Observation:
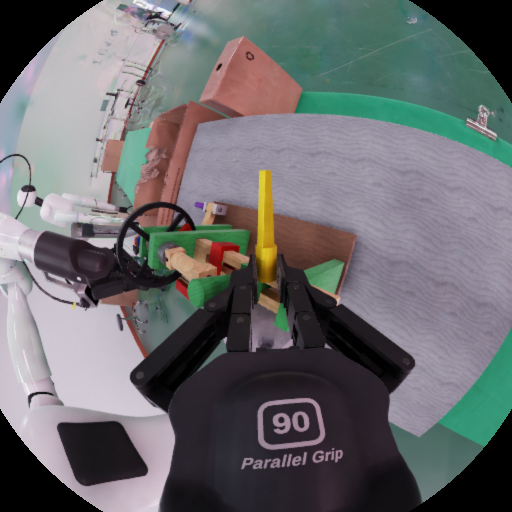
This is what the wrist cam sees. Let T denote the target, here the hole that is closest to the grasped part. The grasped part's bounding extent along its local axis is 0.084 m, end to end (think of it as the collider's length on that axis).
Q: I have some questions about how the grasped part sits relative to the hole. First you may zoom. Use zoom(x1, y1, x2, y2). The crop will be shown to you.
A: zoom(160, 160, 380, 380)
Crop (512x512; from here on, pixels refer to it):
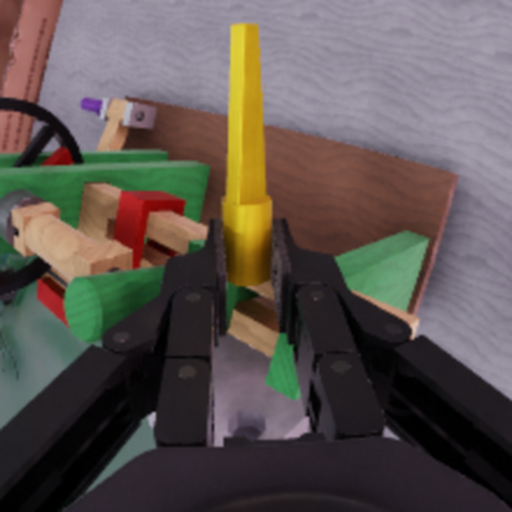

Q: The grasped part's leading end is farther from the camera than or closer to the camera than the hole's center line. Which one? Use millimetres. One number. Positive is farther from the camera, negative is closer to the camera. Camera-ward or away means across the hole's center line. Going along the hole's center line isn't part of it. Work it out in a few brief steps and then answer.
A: Leading end at [246, 276], hole at [246, 425]
Gap along the axis ≈ 81.2 mm
Pushed straight in, it lands at [246, 419]
Its miss has a component of 5.7 px farther from the camera
Scale that way ≈ 1.72 px/mm
Offset = 5.7 / 1.72 = 3.3 mm
=> +3.3

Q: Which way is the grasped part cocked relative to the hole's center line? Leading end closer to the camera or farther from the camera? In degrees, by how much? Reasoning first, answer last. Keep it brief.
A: If it were straight, the grasped part would be seen about 54° from end-on
It's seen about 65° from end-on
Its rear end leans 65 - 54 = 11° farther from the camera, so its leading end points closer to the camera
=> Closer, 11°

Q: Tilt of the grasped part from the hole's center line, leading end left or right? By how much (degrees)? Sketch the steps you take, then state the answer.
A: Leading end at [246, 276]
50 mm back along its center line: [246, 131]
If it were straight, that would be at [245, 138]
The difference has a component of 0.9 px right
At about 3.26 px/mm, that's 0.9 / 3.26 = 0.3 mm
Its rear end leans asin(0.3 / 50) = 0° that way
=> 0°
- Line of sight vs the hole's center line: 36°
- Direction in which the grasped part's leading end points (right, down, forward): [0.02, 0.95, 0.32]
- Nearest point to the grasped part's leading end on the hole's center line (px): [246, 282]
